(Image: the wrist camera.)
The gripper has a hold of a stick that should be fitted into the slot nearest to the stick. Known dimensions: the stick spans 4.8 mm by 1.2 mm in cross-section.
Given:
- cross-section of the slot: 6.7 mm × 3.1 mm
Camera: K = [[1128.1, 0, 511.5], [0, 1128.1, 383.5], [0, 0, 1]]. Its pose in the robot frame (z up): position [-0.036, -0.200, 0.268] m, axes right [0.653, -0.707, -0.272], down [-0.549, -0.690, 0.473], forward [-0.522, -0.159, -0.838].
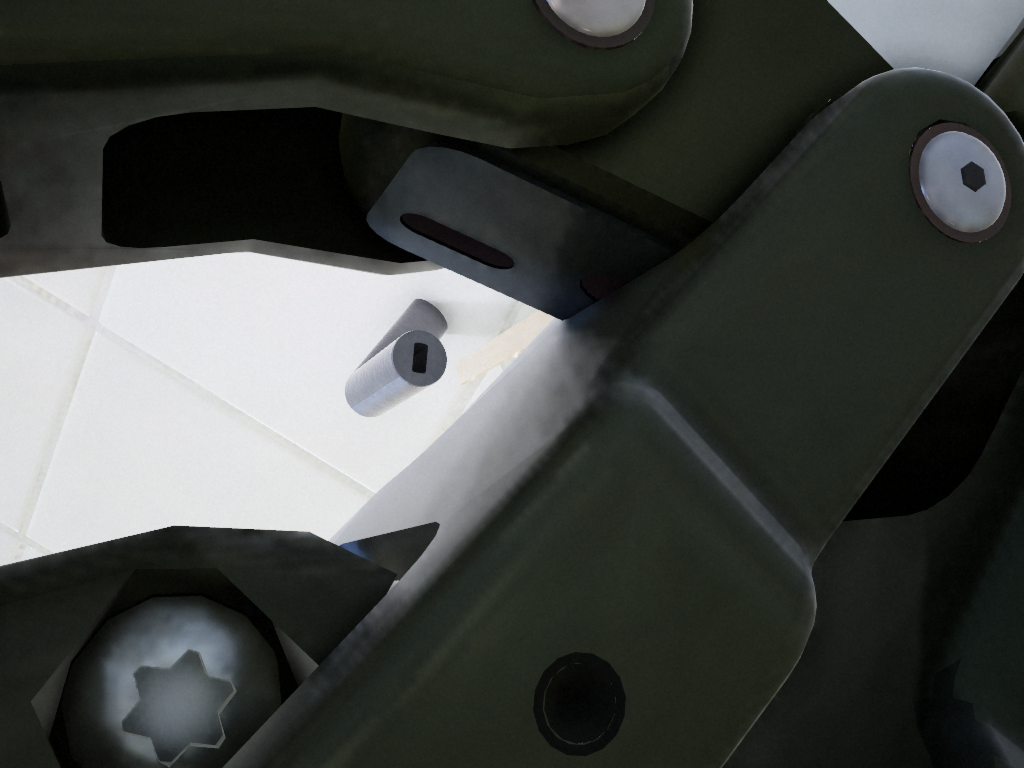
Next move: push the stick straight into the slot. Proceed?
No. Swing the stick's back end 3° right, pivoting on its leading end. Twist it 13° clockwise, as seen from its back end. Move the stick 8.5 mm toward the top of the picture. Then push it straight in.

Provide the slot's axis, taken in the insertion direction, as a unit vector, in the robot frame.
[-0.83, 0.00, -0.55]

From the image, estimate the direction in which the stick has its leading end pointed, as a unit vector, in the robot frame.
[-0.80, -0.02, -0.60]

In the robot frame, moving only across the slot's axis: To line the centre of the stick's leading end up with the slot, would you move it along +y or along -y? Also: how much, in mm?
+y, 5.6 mm
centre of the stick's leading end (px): (460, 373)
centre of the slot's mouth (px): (420, 358)
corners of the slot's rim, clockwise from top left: (414, 341), (428, 344), (425, 374), (411, 371)
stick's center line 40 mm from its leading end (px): (534, 328)
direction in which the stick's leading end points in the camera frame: [-0.35, 0.17, 0.92]
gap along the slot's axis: 24.3 mm
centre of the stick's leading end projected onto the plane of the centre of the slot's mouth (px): (420, 396)
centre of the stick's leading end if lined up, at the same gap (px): (459, 331)
